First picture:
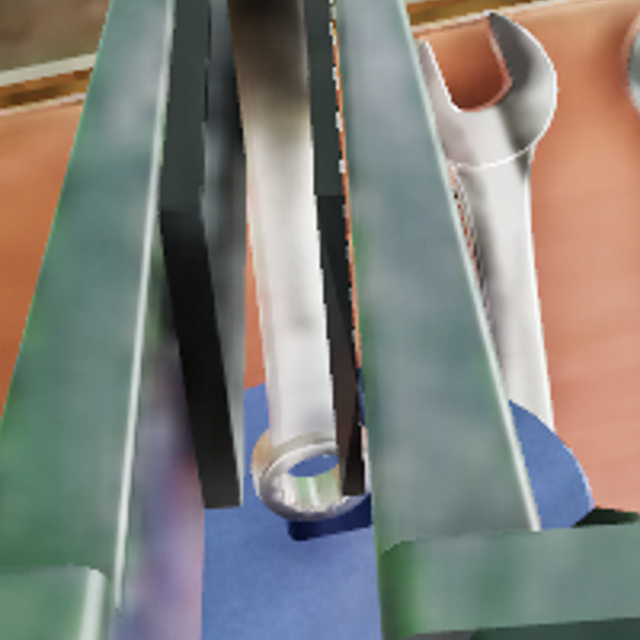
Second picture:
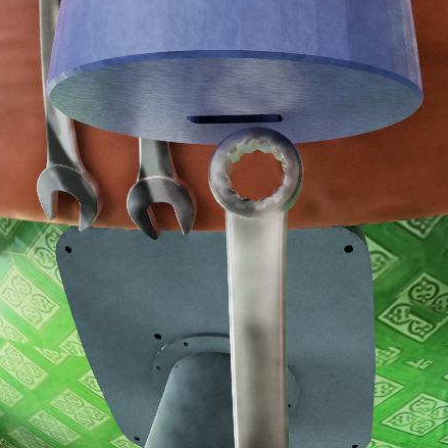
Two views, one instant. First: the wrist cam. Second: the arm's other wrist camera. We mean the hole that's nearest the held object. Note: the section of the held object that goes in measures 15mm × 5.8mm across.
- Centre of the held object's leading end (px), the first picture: (319, 507)
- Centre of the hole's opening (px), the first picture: (348, 513)
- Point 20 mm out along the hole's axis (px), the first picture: (335, 386)
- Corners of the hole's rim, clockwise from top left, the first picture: (281, 508), (403, 483), (416, 517), (291, 543)
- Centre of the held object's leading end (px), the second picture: (255, 129)
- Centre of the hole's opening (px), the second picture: (234, 119)
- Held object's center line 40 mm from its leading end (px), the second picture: (260, 378)
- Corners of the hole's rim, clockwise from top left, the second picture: (183, 116), (280, 113), (283, 121), (193, 123)
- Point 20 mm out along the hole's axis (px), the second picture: (235, 241)
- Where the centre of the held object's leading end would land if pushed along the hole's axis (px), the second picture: (255, 119)
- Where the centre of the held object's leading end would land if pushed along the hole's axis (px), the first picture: (320, 517)
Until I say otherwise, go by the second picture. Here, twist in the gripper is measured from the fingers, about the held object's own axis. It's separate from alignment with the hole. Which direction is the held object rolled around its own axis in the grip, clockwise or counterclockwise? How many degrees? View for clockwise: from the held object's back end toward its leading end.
Counterclockwise, 8.7 deg
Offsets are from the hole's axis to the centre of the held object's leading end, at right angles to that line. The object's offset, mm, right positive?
3.5 mm
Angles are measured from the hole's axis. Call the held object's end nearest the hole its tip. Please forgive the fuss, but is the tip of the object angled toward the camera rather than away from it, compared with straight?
No
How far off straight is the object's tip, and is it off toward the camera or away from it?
7.3°, away from the camera
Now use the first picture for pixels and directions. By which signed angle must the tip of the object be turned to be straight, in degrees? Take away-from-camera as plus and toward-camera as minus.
-7.3°
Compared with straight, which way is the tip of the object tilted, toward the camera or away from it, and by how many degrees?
Away from the camera, 7.3°
